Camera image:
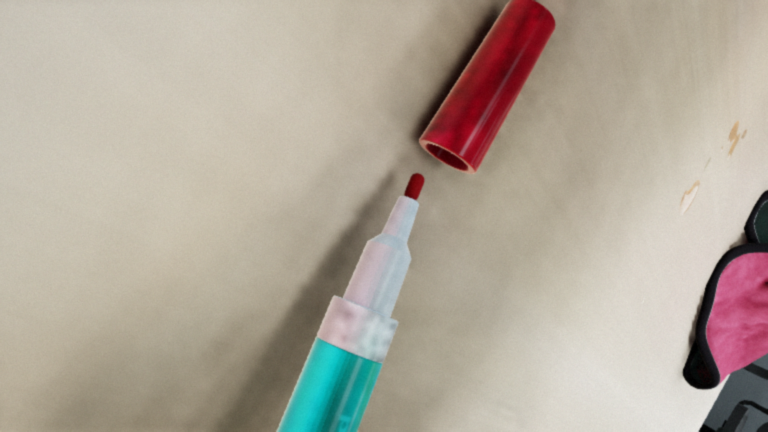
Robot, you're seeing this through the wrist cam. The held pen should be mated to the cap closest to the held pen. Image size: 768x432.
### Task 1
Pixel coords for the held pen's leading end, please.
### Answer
(419, 174)
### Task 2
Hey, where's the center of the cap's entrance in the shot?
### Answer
(446, 157)
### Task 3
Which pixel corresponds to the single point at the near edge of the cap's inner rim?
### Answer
(450, 152)
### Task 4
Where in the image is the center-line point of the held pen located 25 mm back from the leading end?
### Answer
(381, 270)
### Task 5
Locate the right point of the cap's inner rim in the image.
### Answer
(467, 169)
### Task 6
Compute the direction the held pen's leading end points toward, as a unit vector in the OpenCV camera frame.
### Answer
[0.37, -0.90, 0.22]
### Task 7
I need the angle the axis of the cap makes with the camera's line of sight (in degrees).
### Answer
77
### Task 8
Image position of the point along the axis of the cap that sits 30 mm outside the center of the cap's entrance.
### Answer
(386, 258)
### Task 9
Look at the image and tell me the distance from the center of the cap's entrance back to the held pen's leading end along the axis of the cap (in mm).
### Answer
8.3
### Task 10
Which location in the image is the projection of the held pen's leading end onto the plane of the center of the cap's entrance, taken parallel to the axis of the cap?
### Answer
(437, 145)
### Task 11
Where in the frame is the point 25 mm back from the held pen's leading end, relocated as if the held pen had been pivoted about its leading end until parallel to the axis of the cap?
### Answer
(366, 263)
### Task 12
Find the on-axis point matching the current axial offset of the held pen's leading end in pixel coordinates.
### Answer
(430, 185)
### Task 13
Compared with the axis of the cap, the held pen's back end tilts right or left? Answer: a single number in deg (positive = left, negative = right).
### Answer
-9
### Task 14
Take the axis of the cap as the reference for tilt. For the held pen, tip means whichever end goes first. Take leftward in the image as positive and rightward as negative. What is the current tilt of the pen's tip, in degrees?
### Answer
9°
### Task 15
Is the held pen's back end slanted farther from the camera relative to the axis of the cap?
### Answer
no
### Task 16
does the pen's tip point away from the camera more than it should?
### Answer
yes
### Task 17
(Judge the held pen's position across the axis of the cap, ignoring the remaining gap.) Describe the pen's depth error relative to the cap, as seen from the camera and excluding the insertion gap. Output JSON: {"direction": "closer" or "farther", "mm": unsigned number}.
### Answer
{"direction": "closer", "mm": 6.2}
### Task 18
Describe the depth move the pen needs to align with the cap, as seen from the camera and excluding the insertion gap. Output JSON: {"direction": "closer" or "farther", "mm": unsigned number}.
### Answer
{"direction": "farther", "mm": 6.2}
